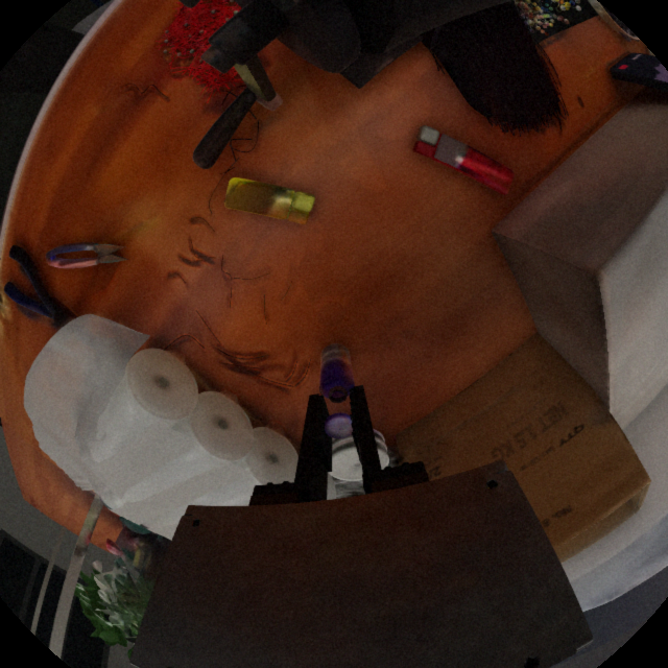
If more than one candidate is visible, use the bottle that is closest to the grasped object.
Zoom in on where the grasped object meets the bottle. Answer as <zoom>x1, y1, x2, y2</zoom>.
<zoom>280, 350, 390, 460</zoom>
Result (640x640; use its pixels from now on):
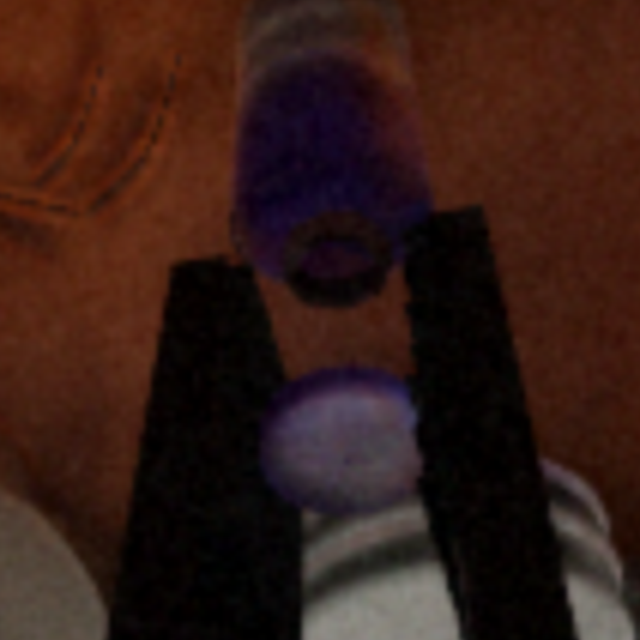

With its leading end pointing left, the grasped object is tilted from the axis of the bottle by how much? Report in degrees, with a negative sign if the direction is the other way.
-2

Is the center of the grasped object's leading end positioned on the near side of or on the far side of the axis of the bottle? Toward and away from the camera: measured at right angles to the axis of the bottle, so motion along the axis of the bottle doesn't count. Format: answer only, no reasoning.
Near side

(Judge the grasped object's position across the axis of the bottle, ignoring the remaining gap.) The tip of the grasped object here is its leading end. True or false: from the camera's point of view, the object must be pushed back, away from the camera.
True

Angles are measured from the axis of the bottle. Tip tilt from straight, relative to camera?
13° away from the camera.

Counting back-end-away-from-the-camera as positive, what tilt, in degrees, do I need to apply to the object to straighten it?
13 degrees
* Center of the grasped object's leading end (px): x=345, y=421
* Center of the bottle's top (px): x=336, y=271
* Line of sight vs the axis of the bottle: 44°
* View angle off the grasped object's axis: 37°
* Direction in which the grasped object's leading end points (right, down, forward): [0.01, -0.33, 0.94]
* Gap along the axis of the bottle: 29.7 mm
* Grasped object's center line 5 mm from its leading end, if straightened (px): x=348, y=457
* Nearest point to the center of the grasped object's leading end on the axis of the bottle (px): x=351, y=459
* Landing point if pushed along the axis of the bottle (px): x=331, y=233
